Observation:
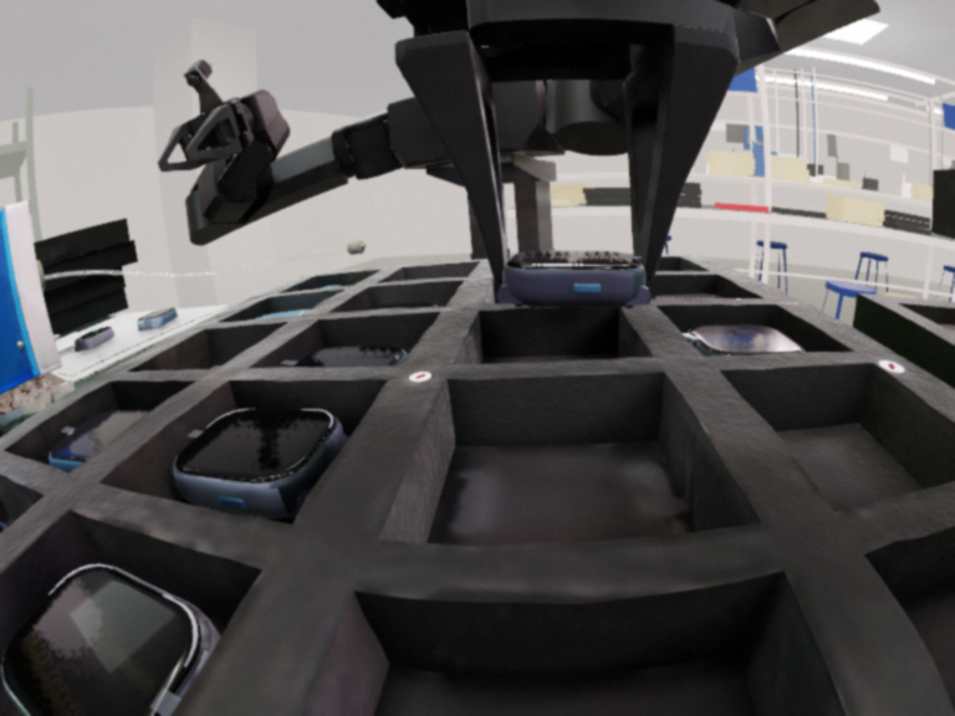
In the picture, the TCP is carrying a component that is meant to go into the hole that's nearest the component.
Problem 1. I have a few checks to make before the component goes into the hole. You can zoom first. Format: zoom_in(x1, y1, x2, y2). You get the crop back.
zoom_in(320, 70, 770, 520)
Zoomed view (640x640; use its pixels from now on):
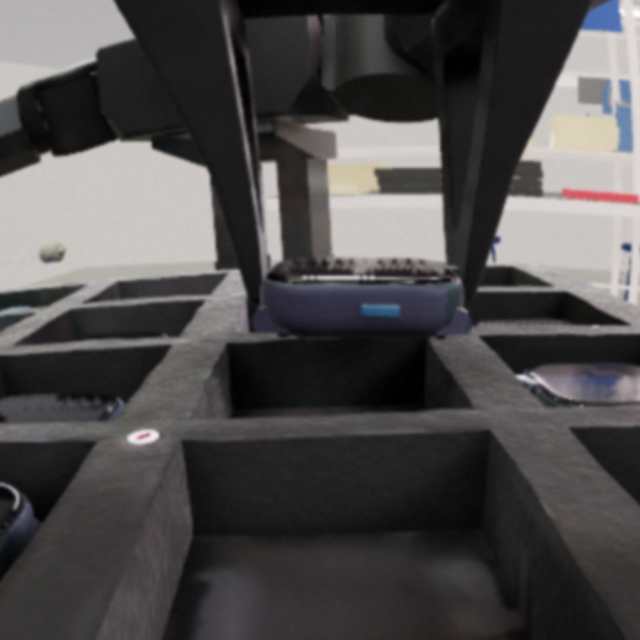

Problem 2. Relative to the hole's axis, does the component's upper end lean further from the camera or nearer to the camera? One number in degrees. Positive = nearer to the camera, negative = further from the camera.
0

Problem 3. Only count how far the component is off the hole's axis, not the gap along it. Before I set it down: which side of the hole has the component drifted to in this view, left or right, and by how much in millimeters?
Right, 7.9 millimeters

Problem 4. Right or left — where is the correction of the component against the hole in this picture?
Left

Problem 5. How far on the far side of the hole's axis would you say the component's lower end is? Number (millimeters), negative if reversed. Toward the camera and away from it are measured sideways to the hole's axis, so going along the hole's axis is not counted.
1.5

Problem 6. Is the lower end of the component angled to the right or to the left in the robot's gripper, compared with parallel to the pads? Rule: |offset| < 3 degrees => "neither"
neither

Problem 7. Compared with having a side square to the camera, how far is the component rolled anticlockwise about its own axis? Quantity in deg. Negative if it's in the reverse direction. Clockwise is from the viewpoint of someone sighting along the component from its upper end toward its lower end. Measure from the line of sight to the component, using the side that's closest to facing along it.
1
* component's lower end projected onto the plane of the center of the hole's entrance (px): (361, 368)
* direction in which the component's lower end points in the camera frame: [0.06, 0.93, 0.37]

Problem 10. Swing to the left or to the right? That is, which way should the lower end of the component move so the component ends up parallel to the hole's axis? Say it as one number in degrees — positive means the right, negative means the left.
1
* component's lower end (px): (361, 326)
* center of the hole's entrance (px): (329, 370)
